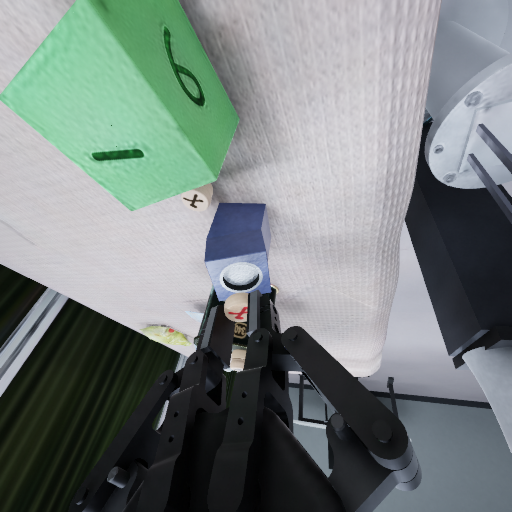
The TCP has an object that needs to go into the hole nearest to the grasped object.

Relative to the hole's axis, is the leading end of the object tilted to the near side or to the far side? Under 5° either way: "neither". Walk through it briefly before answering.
Leading end at (241, 301)
10 mm back along its center line: (242, 313)
If it were straight, that would be at (242, 313)
The difference has a component of 0.5 px to the far side
At about 0.87 px/mm, that's 0.5 / 0.87 = 0.6 mm
Its rear end leans asin(0.6 / 10) = 3° that way, so its leading end points to the near side
So: neither
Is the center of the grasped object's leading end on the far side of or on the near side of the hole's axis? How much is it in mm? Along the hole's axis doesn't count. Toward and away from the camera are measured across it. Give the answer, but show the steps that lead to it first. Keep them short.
Leading end at (241, 301), hole at (241, 278)
Gap along the axis ≈ 20.3 mm
Pushed straight in, it lands at (239, 281)
Its miss has a component of 3.1 px to the far side
Scale that way ≈ 0.89 px/mm
Offset = 3.1 / 0.89 = 3.5 mm
So: 3.5 mm to the far side
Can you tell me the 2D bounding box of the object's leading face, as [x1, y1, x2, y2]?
[224, 291, 257, 311]
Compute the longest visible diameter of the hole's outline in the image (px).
36
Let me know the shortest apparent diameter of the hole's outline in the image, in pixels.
26
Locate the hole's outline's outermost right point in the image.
(259, 276)
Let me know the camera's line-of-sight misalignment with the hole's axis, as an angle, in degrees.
45
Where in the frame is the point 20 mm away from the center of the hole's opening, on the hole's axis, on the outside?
(243, 298)
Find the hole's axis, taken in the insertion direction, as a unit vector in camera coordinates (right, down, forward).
[-0.11, -0.64, 0.76]
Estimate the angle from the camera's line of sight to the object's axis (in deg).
54
